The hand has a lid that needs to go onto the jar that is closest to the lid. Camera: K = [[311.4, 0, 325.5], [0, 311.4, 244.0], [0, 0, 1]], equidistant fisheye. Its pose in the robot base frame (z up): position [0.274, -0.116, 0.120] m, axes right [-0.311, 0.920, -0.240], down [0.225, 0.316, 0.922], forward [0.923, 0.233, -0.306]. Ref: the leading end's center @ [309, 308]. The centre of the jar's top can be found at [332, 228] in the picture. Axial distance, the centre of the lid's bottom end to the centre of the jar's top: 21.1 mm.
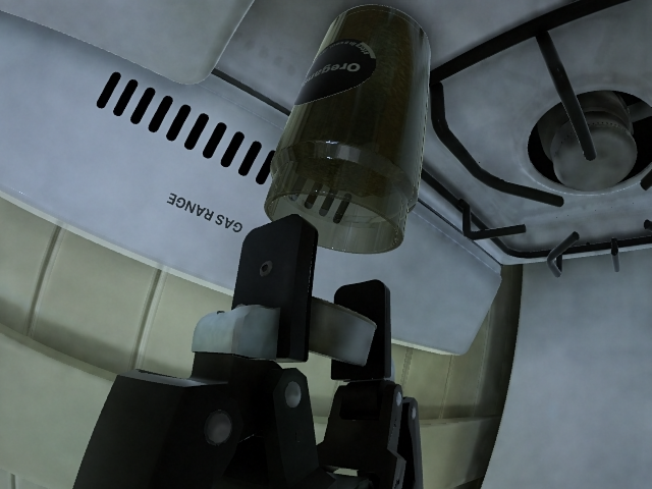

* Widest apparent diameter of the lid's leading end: 140 px
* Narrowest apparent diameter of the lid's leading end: 21 px
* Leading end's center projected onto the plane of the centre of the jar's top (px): [324, 248]

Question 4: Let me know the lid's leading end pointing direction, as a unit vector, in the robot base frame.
[0.03, 0.06, -1.00]

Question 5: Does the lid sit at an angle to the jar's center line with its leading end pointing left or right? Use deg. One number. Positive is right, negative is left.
3

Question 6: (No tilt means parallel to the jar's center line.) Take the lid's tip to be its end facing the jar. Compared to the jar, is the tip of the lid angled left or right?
Right.

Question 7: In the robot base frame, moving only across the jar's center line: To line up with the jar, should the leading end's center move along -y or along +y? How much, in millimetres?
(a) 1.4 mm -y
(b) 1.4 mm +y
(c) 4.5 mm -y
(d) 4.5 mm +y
c

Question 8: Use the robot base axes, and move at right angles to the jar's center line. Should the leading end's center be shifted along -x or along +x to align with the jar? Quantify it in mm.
-x, 20.0 mm

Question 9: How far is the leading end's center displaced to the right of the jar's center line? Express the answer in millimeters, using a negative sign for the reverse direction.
-0.6

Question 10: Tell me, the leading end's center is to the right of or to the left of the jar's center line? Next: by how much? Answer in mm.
Left, 0.6 mm

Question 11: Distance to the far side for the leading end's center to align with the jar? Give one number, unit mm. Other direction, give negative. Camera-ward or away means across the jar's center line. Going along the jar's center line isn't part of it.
-20.5

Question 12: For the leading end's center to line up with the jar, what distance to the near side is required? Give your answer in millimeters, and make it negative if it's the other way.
20.5

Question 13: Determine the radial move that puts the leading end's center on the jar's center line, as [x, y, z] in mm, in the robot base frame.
[-20.0, -4.5, 0.0]
